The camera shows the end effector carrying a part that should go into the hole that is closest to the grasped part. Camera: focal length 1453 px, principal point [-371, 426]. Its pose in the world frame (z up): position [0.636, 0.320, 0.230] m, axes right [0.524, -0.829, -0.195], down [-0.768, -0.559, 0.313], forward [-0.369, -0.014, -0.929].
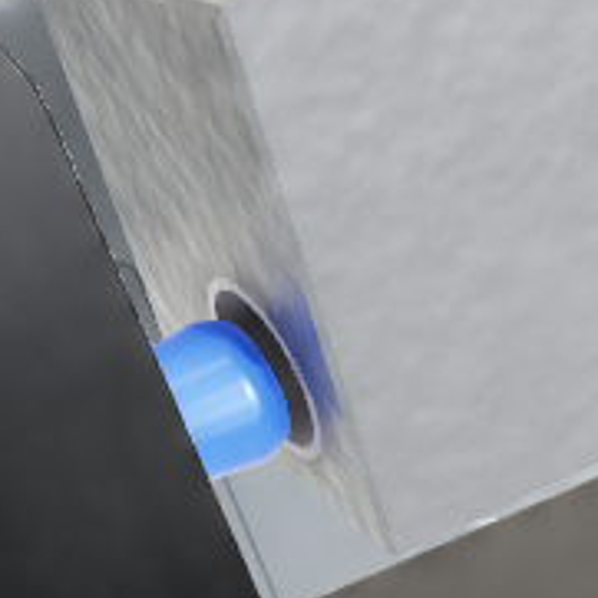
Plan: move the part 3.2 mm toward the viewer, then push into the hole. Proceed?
No. That move goes the wrong way. Move the part 3.2 mm away from the viewer. Then guide it straight in.
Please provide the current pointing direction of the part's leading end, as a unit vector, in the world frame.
[0.85, -0.49, -0.19]
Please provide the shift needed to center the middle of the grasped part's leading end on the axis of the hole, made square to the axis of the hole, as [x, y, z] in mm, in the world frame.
[-0.9, -0.2, -3.1]
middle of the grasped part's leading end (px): [258, 377]
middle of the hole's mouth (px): [262, 368]
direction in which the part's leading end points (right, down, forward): [0.89, -0.44, -0.13]
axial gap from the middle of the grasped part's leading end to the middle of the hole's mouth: 1.5 mm
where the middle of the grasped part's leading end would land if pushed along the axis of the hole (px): [276, 369]
